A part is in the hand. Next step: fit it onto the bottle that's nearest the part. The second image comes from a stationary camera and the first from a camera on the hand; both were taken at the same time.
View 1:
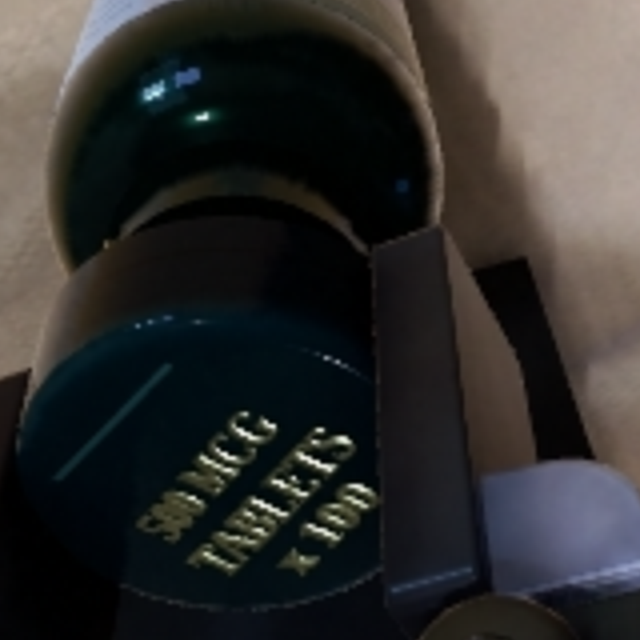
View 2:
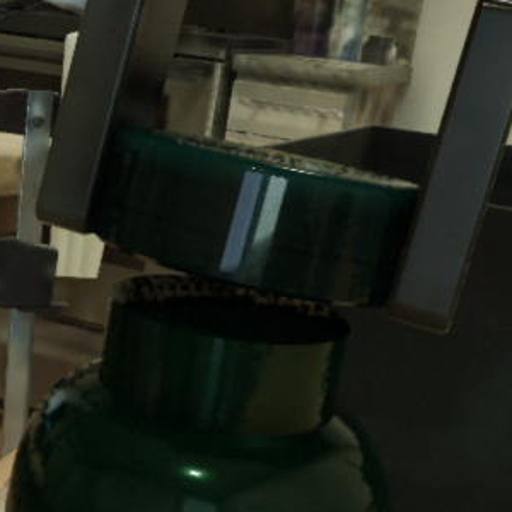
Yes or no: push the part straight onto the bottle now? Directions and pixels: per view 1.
No. Tilt the part's rear end 6° nearer to the camera, pivoting on its leading end. Move the part 1.7 mm nearer to the camera. Then push it straight on.
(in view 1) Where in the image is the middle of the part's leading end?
(235, 367)
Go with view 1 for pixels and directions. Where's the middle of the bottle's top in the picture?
(237, 319)
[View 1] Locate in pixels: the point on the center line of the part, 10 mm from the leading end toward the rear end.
(231, 446)
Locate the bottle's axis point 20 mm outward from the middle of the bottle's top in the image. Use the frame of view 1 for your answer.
(230, 460)
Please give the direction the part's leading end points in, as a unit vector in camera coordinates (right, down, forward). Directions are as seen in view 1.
[0.02, -0.49, 0.87]
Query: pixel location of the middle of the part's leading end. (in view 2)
(243, 264)
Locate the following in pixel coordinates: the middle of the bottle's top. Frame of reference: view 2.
(228, 306)
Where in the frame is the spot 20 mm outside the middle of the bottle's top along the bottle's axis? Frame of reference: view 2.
(253, 151)
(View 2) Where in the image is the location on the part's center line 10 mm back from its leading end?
(261, 187)
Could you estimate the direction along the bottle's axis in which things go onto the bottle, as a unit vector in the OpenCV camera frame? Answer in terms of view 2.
[-0.11, 0.96, 0.24]
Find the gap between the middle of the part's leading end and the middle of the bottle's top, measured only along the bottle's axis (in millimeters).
5.5 mm
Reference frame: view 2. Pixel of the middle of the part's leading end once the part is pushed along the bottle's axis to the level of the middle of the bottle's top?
(236, 305)
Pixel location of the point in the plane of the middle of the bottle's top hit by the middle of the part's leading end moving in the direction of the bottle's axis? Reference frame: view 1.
(236, 332)
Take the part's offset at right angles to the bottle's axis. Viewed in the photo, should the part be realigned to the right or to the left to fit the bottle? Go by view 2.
Left
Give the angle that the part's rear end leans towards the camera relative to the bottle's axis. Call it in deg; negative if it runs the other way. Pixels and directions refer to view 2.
-4
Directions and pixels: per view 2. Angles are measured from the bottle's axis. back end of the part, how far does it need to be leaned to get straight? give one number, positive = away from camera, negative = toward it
-4°
